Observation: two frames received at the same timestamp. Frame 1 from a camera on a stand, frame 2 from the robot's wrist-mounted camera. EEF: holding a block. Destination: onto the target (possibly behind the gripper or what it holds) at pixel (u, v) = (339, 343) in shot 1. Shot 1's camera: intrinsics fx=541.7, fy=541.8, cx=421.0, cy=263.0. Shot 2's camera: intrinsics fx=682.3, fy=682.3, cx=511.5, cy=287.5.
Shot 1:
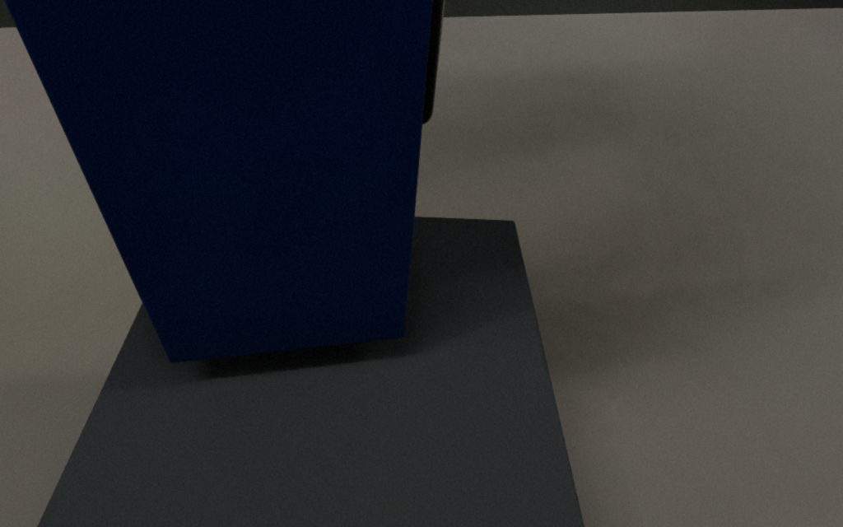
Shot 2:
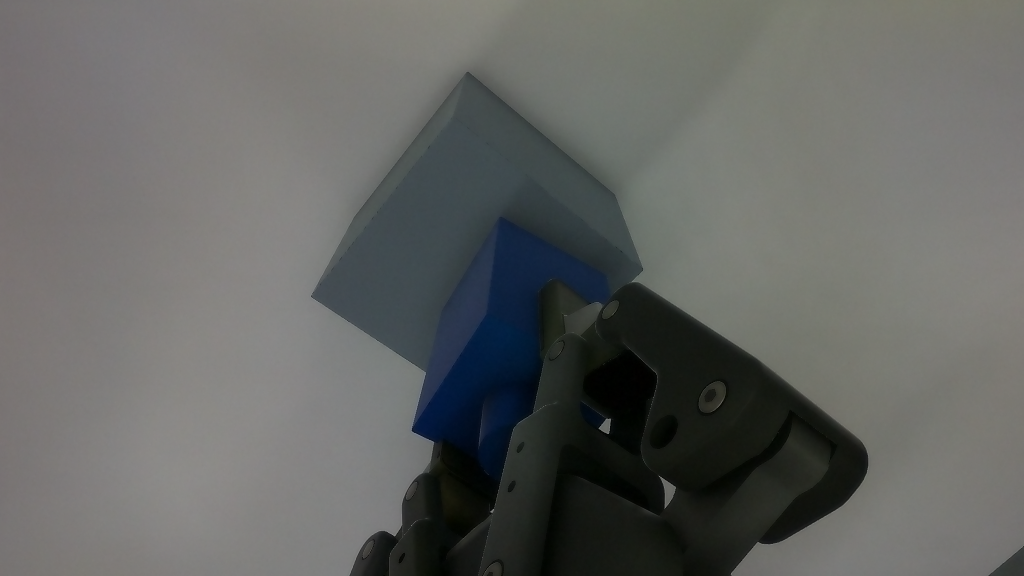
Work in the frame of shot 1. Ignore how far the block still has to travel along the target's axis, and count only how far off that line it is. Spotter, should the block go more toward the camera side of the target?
Yes

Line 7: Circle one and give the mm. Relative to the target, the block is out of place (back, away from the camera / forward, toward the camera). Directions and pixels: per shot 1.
Back, away from the camera, 15.3 mm

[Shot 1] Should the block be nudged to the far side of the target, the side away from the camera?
No

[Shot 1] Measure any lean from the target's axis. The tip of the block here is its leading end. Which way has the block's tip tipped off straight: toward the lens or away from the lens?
Away from the lens, by 2°.

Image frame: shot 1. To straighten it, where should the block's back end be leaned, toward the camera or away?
It should be leaned away from the camera.

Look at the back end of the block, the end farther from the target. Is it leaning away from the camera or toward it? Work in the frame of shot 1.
Toward it

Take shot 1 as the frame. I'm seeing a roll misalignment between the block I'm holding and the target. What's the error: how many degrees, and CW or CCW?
10° CCW

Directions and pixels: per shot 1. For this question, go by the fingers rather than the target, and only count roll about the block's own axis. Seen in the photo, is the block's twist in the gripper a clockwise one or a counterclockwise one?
It's a counterclockwise twist.

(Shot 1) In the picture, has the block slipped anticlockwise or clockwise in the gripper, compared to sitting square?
anticlockwise

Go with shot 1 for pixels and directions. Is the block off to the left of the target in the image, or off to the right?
It's off to the left.
